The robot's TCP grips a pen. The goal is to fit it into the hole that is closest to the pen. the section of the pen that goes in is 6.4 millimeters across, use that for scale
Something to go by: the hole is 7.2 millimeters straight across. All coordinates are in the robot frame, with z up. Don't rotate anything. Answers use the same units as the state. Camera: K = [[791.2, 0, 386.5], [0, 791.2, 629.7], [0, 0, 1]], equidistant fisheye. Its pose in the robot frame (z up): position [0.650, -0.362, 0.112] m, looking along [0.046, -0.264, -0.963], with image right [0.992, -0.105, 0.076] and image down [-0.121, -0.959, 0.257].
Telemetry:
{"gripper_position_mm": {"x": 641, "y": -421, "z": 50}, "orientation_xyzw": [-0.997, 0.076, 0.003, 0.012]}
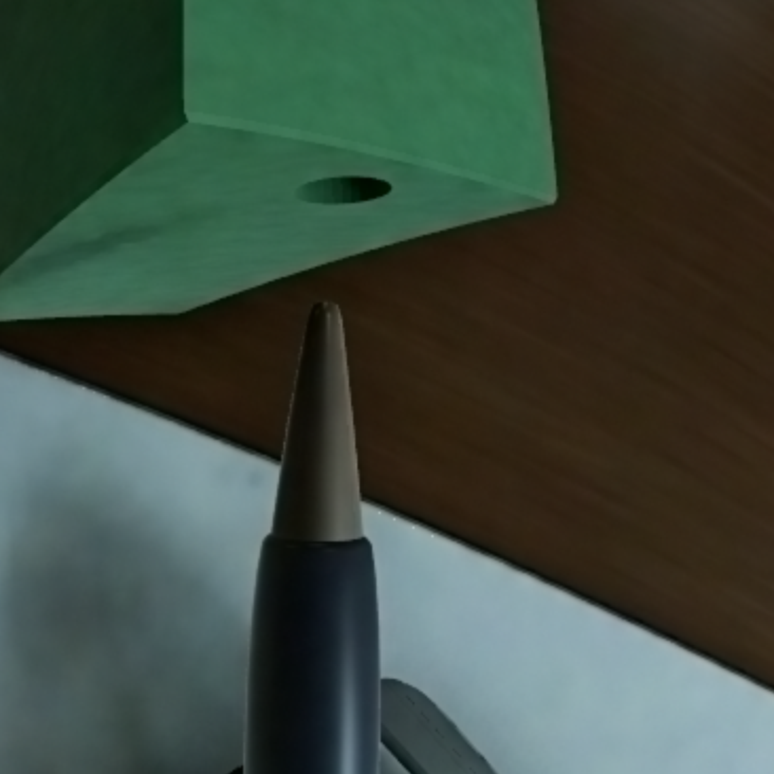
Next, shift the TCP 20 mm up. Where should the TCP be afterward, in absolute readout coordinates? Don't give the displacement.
{"x": 641, "y": -421, "z": 70}
